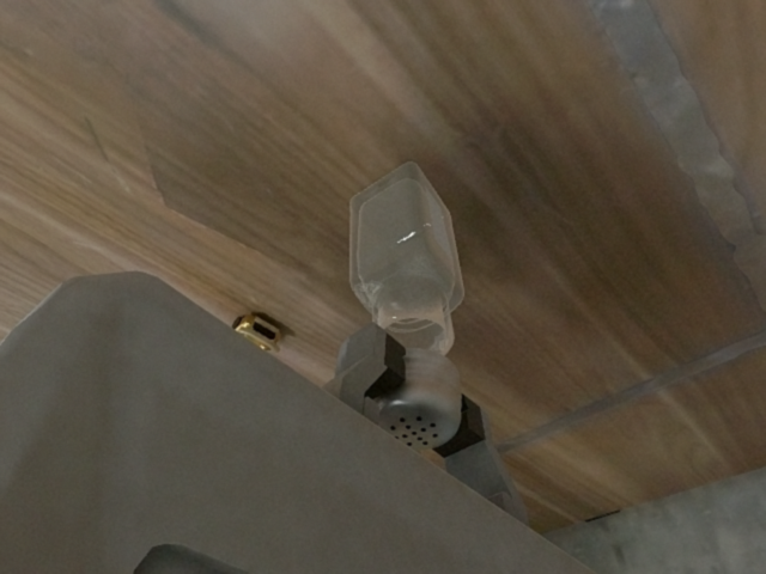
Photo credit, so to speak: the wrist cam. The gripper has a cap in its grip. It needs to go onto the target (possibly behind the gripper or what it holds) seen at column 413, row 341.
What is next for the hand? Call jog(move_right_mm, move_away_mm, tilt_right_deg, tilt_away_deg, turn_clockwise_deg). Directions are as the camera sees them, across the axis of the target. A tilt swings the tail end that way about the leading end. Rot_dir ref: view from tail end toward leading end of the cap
jog(0.7, -11.0, 4, 6, 0)
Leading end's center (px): (414, 380)
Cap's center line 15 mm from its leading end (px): (414, 414)
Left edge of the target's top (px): (371, 345)
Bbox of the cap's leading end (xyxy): [370, 348, 459, 408]
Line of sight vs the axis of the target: 49°
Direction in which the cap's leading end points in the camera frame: [0.07, -0.60, 0.80]
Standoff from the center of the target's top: 9 mm
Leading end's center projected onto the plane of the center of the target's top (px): (412, 360)
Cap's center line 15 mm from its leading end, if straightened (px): (417, 416)
